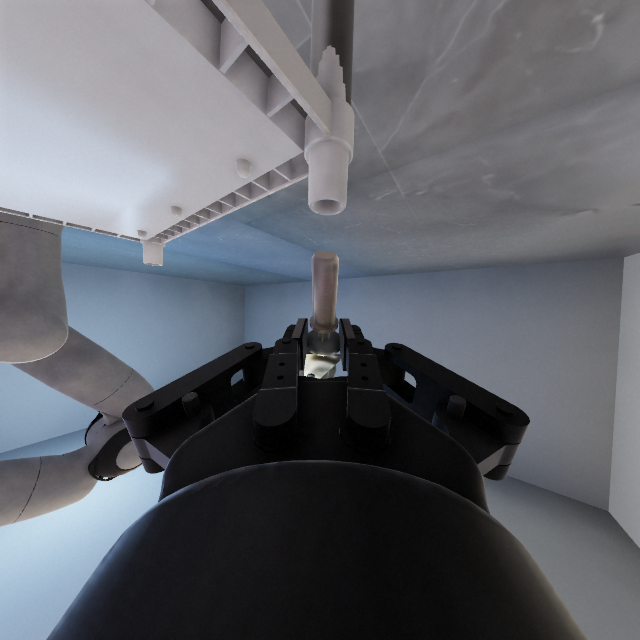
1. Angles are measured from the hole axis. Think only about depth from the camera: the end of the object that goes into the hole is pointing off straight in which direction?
Toward the camera

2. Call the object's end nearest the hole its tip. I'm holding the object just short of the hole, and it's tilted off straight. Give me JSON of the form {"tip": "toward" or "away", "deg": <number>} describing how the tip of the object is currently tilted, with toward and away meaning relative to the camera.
{"tip": "toward", "deg": 37}

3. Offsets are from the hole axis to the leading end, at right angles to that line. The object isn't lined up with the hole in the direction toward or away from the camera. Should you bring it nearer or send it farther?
Farther

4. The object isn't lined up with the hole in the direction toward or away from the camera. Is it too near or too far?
Too near

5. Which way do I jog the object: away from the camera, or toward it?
away
